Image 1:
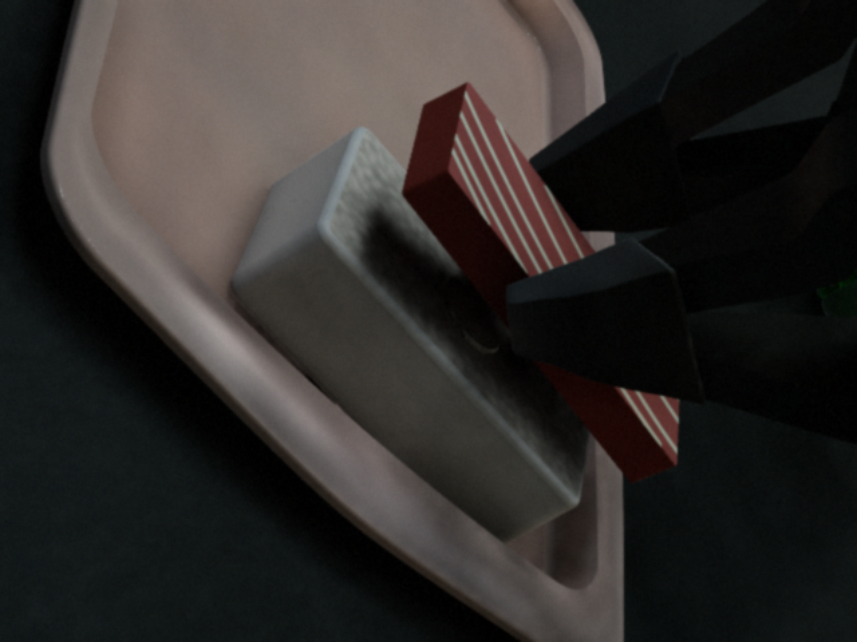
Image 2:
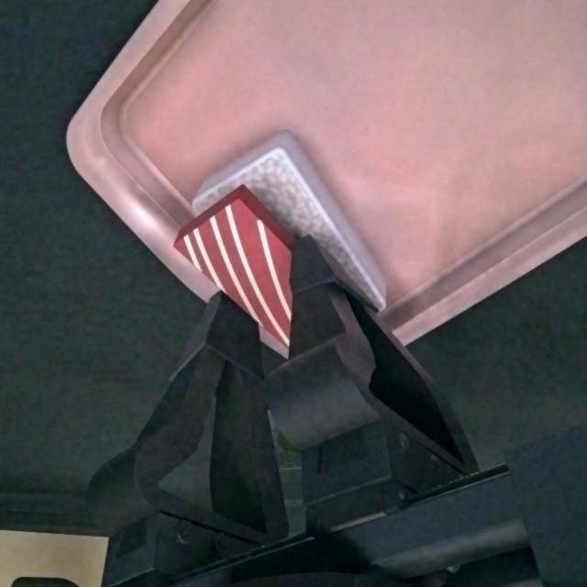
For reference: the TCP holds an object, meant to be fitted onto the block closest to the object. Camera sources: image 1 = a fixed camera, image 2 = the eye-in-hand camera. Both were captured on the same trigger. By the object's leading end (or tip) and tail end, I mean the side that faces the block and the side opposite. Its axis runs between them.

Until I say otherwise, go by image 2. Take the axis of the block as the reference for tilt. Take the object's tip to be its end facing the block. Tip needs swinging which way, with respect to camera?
Away from the camera.

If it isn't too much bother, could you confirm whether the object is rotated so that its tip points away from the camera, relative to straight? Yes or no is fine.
No

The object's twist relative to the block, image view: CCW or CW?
CCW

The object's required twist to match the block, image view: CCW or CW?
CW

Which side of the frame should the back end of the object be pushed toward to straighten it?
Left

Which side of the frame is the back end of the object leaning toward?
Right

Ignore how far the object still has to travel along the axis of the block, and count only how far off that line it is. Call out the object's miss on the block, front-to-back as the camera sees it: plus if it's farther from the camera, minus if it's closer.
+2.7 mm
